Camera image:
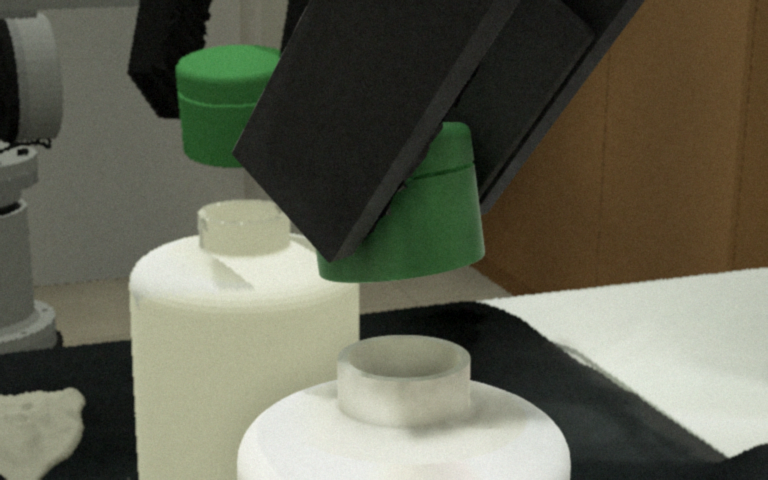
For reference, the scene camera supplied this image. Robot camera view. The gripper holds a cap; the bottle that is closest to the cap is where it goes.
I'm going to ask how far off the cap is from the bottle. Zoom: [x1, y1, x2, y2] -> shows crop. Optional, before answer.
[270, 130, 560, 420]
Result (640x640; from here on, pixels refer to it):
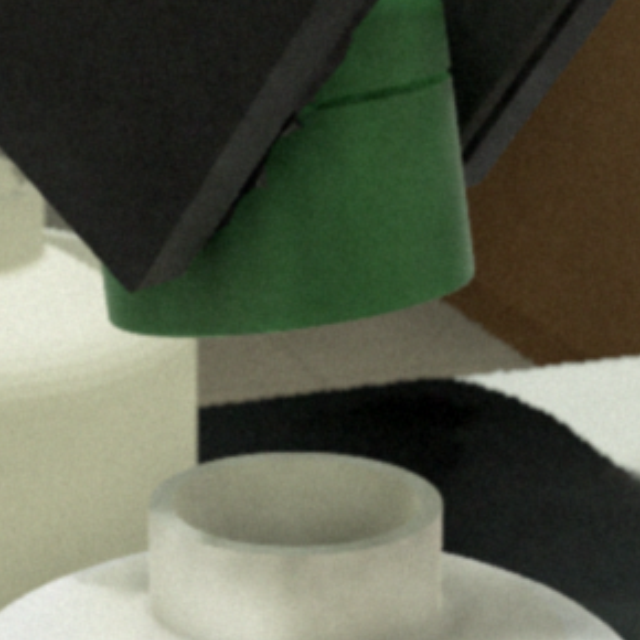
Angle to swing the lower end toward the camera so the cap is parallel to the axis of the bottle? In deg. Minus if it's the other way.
-6.6
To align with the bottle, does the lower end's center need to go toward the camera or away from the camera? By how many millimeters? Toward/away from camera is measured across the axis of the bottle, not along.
0 mm
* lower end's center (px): [291, 297]
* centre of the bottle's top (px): [294, 499]
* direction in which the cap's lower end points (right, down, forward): [0.13, 0.98, 0.15]
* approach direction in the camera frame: [0.00, 0.96, 0.27]
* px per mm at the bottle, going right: 11.3
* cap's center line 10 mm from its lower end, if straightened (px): [292, 185]
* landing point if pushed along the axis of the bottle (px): [290, 500]
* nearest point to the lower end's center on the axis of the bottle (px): [296, 296]
